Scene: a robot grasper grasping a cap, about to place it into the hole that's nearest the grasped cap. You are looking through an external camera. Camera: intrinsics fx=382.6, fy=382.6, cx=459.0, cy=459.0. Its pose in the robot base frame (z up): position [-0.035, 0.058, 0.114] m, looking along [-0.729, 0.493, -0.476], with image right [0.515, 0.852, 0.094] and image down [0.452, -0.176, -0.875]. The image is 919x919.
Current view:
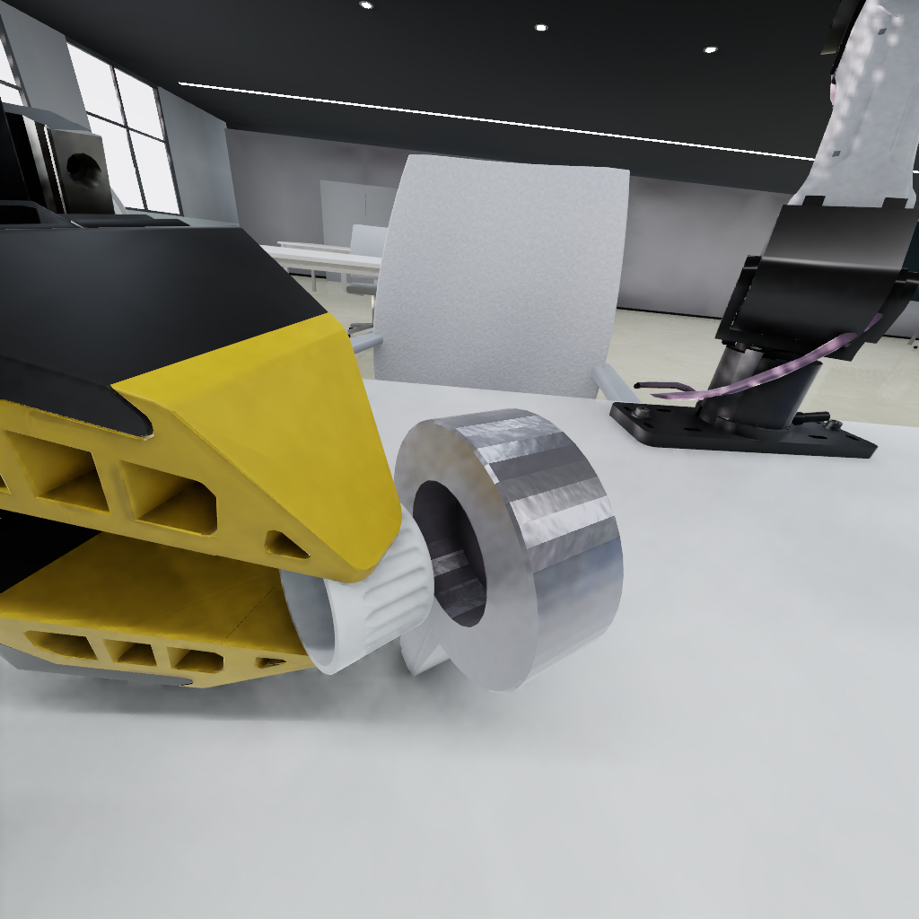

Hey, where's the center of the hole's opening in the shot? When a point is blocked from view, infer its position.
(444, 552)

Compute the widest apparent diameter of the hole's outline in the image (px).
153 px

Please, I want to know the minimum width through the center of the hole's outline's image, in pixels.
61 px

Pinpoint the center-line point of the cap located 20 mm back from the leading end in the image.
(303, 592)

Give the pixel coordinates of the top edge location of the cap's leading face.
(375, 493)

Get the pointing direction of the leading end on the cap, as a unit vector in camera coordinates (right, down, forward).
[0.75, -0.17, 0.64]

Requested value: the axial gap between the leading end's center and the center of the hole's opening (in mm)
8 mm

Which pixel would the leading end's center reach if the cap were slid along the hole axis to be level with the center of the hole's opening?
(427, 546)

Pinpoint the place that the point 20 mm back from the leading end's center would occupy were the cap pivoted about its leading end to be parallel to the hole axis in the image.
(298, 588)

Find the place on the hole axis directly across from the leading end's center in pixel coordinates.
(411, 563)

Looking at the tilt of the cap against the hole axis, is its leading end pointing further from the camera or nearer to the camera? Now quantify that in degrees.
further, 10°

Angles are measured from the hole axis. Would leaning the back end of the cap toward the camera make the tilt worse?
Yes

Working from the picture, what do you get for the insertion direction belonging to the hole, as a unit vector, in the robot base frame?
[0.00, 1.00, 0.00]

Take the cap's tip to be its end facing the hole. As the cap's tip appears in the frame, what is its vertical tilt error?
Tip tilted up

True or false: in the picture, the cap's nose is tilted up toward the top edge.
True

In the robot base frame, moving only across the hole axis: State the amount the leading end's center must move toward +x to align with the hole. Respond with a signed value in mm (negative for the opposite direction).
7

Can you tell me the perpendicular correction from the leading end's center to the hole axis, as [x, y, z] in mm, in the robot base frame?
[7.2, 0.0, 4.2]

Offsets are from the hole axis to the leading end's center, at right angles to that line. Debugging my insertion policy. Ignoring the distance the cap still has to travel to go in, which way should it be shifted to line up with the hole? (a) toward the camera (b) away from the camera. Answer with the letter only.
a

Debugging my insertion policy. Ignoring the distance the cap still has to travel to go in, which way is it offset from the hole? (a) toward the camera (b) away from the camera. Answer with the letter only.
b

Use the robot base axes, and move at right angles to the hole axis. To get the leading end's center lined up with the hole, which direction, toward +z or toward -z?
+z
